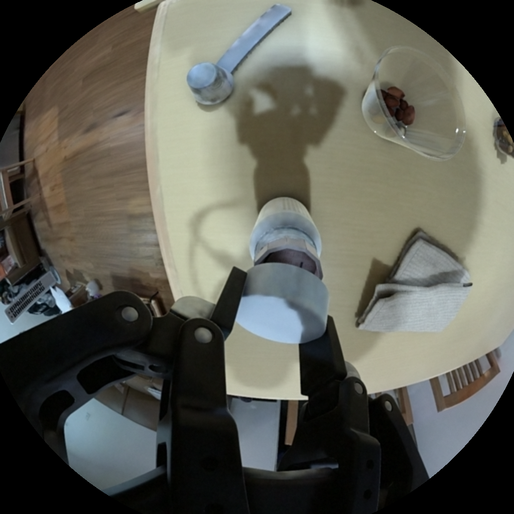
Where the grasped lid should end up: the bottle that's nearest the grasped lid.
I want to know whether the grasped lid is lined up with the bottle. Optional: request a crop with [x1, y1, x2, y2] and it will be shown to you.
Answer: [220, 200, 370, 350]
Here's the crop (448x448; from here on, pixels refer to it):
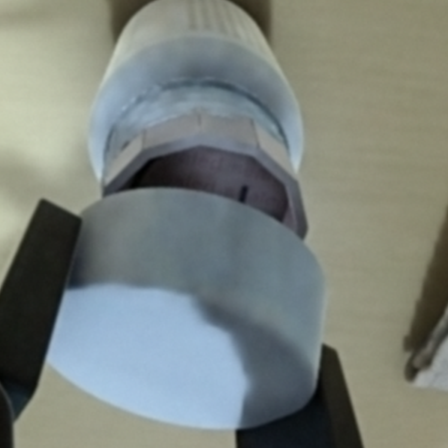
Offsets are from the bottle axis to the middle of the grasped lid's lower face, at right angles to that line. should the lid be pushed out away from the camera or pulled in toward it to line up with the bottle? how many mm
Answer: pulled in toward the camera, 2.2 mm
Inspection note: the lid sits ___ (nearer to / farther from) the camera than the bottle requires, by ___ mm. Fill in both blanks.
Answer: Farther from, 2.2 mm
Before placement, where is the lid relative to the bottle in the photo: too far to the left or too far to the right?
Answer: It's too far to the left.
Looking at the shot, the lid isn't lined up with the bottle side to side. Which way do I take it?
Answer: Right
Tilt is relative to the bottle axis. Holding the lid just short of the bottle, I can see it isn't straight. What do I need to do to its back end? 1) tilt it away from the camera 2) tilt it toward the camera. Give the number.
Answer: 2
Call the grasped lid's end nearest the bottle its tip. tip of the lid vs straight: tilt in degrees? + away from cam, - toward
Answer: -16°
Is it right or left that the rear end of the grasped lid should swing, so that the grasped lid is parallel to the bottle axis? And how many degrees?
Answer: 13° right
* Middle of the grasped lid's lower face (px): x=191, y=282
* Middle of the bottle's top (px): x=202, y=232
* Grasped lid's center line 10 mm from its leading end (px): x=177, y=334
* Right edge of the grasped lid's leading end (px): x=325, y=301
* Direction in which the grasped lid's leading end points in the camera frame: [0.30, -0.68, 0.67]
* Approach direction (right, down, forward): [0.11, -0.47, 0.88]
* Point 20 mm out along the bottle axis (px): x=205, y=307
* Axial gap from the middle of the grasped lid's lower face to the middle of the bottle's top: 11.3 mm
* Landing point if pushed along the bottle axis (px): x=191, y=243
